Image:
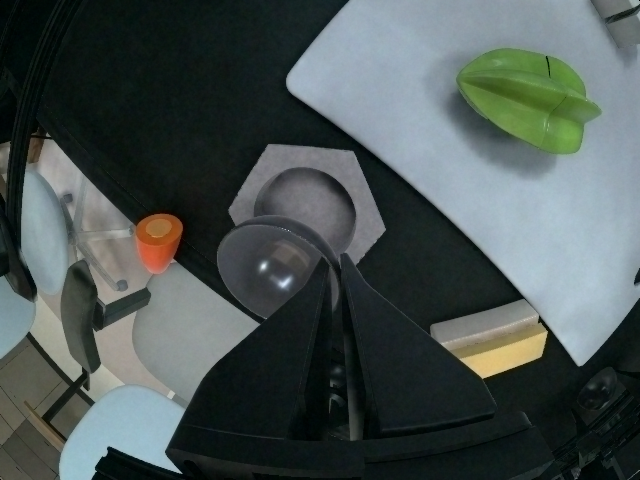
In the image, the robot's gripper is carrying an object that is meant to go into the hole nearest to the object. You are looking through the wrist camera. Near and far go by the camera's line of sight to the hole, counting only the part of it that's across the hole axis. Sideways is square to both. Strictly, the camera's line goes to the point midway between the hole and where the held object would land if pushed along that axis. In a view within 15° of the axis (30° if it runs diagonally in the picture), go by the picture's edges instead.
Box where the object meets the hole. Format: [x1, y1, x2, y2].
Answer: [170, 140, 410, 380]
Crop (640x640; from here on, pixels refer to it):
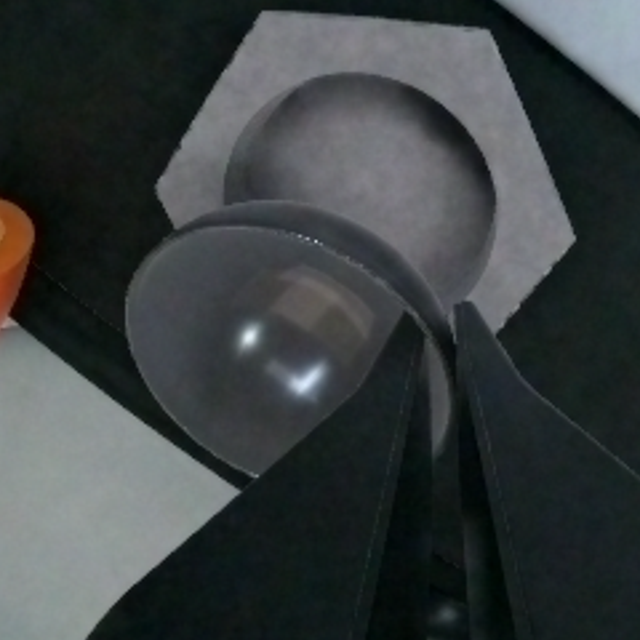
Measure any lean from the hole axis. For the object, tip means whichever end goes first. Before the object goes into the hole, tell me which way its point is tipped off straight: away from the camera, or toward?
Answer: Toward
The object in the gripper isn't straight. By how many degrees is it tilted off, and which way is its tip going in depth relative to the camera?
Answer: 16°, tip toward the camera
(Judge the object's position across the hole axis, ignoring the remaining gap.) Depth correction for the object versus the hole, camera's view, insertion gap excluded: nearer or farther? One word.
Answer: nearer
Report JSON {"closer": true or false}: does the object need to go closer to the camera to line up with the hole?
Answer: {"closer": true}
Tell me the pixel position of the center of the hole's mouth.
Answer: (356, 212)
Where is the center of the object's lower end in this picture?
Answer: (337, 279)
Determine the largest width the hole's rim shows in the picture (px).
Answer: 280 px
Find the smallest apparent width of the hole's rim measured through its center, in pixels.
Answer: 259 px
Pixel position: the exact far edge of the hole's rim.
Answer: (291, 320)
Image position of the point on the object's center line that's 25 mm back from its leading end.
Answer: (281, 374)
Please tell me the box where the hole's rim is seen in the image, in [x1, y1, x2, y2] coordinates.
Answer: [222, 73, 496, 339]
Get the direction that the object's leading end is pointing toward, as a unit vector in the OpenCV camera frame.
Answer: [0.26, -0.54, 0.80]
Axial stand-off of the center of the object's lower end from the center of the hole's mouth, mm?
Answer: 4.8 mm
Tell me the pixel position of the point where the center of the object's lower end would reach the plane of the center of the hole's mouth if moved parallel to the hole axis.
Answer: (342, 270)
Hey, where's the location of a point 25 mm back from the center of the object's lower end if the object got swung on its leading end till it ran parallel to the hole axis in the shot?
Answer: (302, 341)
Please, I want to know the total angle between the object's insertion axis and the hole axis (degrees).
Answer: 16 deg
